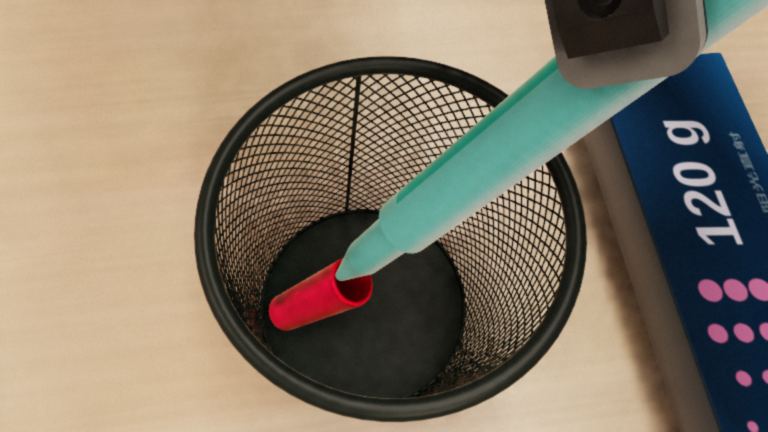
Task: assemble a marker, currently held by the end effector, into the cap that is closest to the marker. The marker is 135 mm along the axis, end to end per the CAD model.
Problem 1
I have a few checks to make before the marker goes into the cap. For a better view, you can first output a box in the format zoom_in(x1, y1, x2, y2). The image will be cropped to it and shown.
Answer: zoom_in(240, 160, 420, 340)
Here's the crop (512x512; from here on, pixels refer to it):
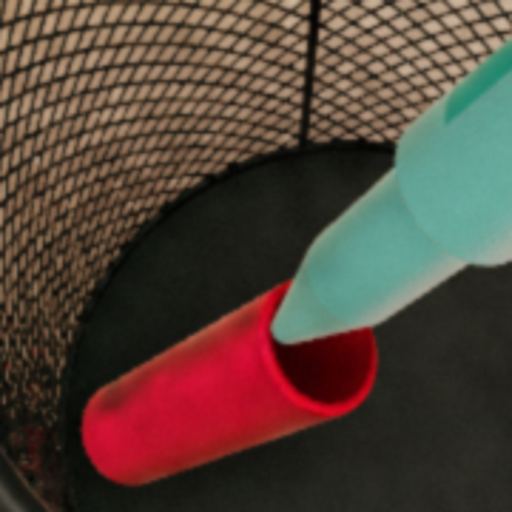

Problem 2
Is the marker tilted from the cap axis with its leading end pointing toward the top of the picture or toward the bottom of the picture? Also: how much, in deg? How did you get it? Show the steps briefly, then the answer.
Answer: Leading end at (282, 332)
30 mm back along its center line: (433, 213)
If it were straight, that would be at (460, 246)
The difference has a component of 40.9 px toward the top of the picture
At about 10.36 px/mm, that's 40.9 / 10.36 = 3.9 mm
Its rear end leans asin(3.9 / 30) = 7° that way, so its leading end points toward the bottom of the picture
=> down, 7 deg

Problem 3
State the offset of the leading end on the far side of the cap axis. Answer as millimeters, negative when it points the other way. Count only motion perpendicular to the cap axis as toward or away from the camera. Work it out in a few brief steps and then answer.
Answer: Leading end at (282, 332), cap at (322, 344)
Gap along the axis ≈ 3.5 mm
Pushed straight in, it lands at (264, 341)
Its miss has a component of 51.4 px to the near side
Scale that way ≈ 6.93 px/mm
Offset = 51.4 / 6.93 = 7.4 mm
=> -7.4
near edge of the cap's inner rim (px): (278, 365)
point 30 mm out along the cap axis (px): (497, 264)
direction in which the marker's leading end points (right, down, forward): [-0.54, 0.45, 0.71]
